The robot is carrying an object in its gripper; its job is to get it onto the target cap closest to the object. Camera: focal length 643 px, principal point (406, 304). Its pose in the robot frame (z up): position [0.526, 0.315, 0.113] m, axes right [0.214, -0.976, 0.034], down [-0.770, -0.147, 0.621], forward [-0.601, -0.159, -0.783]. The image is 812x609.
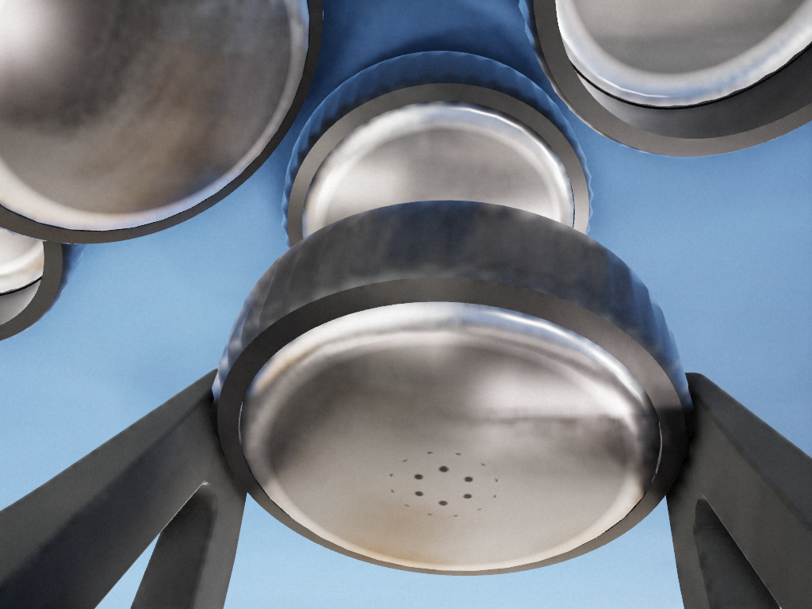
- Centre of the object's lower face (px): (447, 382)
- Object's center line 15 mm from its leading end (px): (443, 476)
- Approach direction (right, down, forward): [-0.03, -0.62, 0.78]
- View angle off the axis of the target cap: 33 deg
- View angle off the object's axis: 46 deg
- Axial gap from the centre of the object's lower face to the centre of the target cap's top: 35 mm
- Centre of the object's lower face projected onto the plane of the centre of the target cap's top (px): (430, 241)
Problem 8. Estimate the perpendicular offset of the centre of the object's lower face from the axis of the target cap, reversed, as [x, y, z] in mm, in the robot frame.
[0.0, -1.7, 0.0]
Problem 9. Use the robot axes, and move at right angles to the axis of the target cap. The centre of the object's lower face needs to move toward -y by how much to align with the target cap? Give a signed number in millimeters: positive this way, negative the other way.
2
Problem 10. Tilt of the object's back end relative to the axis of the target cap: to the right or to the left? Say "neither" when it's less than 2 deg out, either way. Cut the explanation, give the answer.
Left
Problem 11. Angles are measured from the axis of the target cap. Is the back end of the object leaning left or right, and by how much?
Left, 6°
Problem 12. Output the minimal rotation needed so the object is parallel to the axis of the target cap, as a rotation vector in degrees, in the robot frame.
[6, 2, 0]
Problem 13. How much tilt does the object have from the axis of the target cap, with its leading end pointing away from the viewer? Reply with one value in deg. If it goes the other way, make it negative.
0
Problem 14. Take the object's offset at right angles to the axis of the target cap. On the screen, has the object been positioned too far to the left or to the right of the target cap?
It has been positioned too far to the left.
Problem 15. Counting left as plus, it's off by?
2 mm
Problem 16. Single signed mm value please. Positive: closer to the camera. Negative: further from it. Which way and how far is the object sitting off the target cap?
1
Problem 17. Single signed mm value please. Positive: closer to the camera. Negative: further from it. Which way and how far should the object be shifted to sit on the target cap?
-1
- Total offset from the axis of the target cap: 2 mm
